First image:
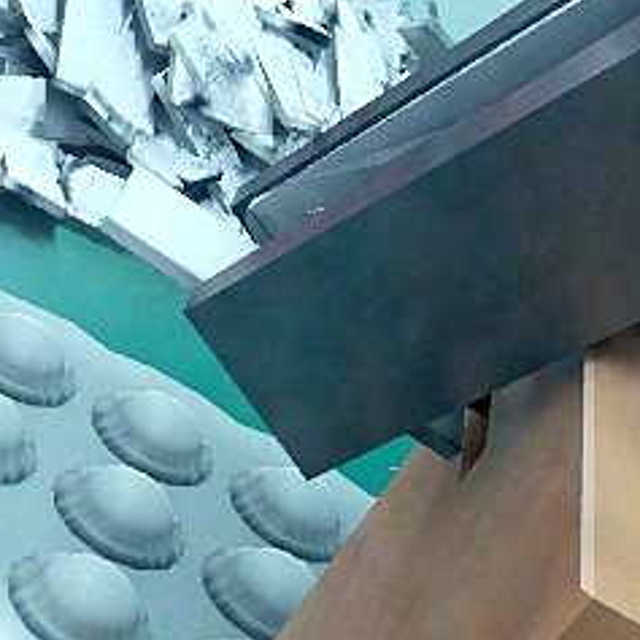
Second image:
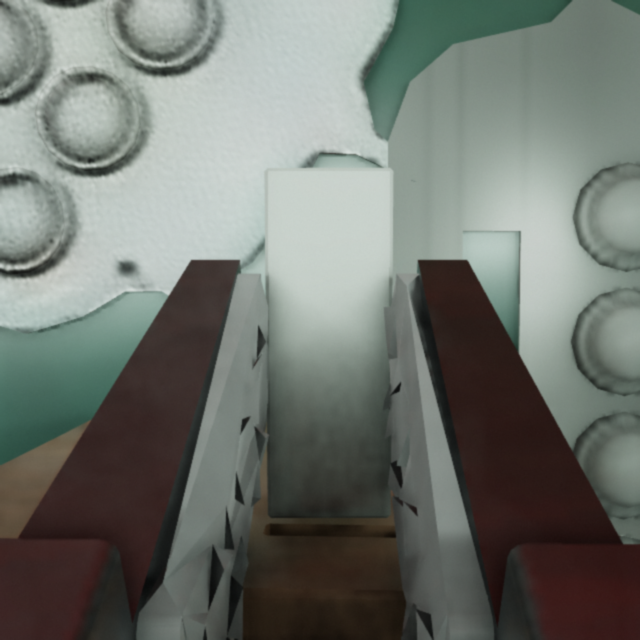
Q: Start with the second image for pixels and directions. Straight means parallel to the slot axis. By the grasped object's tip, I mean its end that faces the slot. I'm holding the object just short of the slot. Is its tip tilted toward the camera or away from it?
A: Away from the camera.
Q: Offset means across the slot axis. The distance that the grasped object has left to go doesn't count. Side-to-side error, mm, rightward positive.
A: -0.7 mm
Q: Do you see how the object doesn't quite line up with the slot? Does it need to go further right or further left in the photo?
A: It needs to go further right.
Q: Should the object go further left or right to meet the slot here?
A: right
